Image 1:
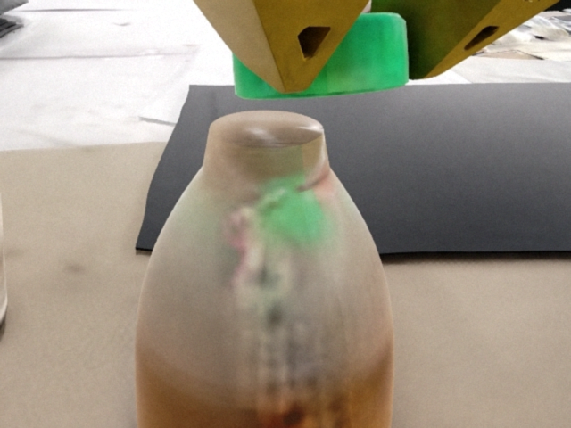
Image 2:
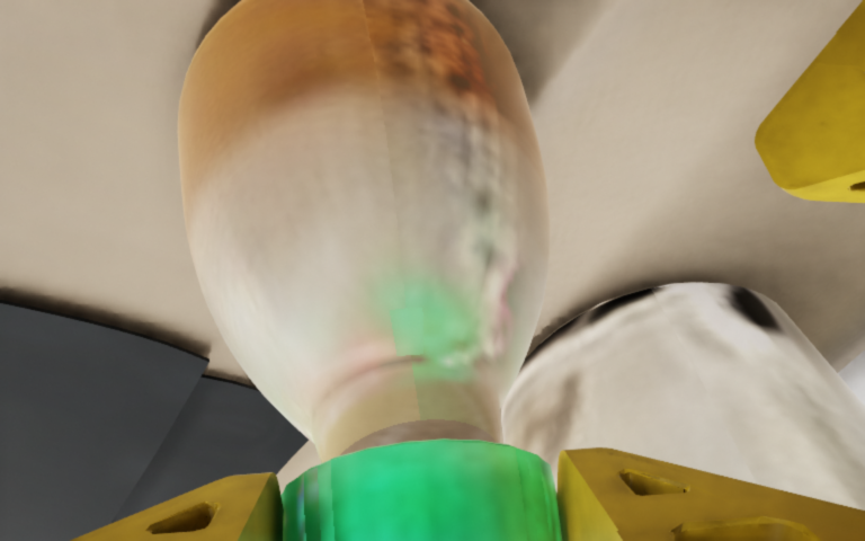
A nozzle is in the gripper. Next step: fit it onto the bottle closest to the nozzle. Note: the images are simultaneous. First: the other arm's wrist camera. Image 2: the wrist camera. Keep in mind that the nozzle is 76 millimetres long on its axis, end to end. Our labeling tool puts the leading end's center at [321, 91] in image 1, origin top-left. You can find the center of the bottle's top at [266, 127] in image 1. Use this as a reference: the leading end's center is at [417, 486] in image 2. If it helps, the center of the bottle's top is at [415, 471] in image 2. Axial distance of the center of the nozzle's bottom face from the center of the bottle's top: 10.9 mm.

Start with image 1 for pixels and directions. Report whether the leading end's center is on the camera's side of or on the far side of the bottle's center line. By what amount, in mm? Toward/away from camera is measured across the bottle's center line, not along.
10.2 mm to the camera's side
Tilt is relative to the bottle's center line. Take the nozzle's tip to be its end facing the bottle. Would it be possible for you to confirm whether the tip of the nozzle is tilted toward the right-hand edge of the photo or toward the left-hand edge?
It is tilted toward the right-hand edge.
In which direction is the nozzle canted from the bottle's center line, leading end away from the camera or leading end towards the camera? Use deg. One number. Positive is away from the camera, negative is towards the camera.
-12
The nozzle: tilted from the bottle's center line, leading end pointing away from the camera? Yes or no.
No
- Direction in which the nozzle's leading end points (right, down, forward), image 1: [0.07, 0.96, 0.27]
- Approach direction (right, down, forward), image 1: [-0.02, 0.89, 0.46]
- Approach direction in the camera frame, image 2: [-0.16, -0.70, 0.69]
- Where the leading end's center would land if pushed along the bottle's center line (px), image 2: [404, 410]
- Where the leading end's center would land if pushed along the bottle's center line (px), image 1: [318, 146]
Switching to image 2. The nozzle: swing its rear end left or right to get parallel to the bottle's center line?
Right
